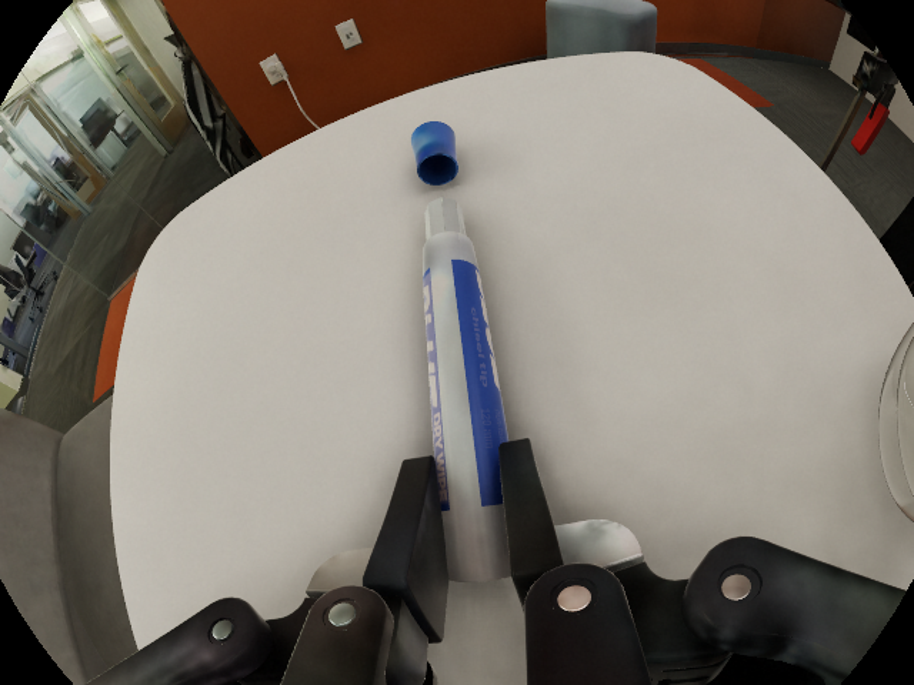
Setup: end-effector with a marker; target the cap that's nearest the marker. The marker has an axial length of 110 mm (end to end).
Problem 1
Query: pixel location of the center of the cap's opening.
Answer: (437, 169)

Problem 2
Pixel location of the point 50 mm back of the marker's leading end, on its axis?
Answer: (457, 334)

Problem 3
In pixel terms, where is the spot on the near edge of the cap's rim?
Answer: (435, 154)

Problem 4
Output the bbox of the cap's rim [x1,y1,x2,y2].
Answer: [418, 154, 456, 184]

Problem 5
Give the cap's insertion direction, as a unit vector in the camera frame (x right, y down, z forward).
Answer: [-0.12, -0.89, 0.44]

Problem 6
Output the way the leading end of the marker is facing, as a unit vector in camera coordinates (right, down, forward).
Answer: [-0.10, -0.88, 0.47]

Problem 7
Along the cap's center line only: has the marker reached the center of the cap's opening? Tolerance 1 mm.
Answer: no

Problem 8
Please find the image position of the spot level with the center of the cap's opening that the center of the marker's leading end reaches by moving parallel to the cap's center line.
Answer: (438, 177)

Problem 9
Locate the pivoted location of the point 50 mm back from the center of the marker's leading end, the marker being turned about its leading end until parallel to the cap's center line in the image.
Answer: (461, 337)

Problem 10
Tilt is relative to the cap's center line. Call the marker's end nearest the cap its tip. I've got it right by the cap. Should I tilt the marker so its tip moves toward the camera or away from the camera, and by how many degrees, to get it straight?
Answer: Tip toward the camera, 2.1°

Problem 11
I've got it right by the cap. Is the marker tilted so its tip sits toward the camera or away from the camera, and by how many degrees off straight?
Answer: Tip away from the camera, 2.1°

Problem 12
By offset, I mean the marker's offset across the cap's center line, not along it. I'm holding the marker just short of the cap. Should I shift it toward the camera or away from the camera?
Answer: I should shift it toward the camera.
